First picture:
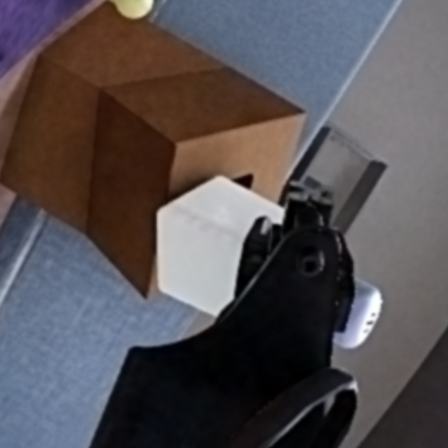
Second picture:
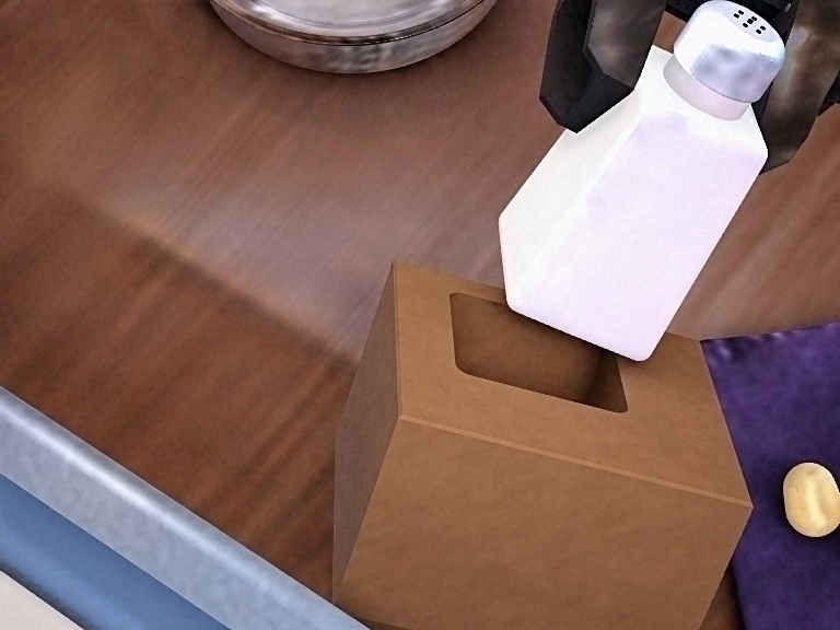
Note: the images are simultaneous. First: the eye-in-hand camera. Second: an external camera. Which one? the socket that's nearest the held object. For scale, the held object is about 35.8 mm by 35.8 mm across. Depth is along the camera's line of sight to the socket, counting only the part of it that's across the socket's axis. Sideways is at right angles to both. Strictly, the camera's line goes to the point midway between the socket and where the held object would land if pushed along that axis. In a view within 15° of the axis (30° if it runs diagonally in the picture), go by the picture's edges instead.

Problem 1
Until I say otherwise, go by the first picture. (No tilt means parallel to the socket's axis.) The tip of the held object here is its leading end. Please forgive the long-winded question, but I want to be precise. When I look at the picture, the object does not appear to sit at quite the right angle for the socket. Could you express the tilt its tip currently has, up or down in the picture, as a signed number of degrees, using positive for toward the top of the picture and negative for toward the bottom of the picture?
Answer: -13°
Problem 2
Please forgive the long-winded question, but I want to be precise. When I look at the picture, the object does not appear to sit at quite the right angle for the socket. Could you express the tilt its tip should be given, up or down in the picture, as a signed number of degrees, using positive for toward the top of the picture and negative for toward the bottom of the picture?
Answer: +13°
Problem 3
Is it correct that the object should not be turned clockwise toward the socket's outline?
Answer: No
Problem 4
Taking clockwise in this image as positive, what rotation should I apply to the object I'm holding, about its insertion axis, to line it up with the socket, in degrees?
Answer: +4°
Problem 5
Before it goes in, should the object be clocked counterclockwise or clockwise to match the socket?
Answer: clockwise
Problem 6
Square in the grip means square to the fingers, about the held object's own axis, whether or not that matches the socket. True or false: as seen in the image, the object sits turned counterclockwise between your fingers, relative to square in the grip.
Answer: True
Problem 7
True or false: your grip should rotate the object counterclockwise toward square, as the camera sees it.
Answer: False
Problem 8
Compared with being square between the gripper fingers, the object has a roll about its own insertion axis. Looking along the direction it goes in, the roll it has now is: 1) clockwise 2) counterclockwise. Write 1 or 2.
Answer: 2
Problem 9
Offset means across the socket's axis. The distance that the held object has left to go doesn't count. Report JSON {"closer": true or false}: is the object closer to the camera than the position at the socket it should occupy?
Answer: {"closer": true}
